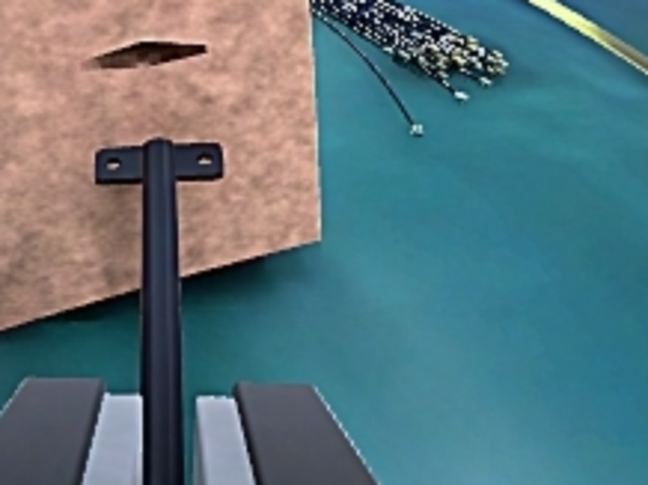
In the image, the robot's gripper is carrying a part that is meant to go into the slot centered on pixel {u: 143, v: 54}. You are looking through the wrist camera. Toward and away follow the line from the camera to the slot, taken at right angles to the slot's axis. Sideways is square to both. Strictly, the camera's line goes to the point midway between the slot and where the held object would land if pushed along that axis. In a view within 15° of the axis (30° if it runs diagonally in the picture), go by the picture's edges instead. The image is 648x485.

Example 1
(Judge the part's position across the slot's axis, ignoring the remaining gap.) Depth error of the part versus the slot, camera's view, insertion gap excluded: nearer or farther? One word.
farther

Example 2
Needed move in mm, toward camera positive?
9.7 mm

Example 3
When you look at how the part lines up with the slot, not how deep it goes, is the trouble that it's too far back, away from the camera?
Yes

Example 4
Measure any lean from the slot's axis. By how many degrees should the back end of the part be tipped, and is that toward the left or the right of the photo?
15.5°, toward the right.

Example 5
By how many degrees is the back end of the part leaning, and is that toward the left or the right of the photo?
15.5°, toward the left.
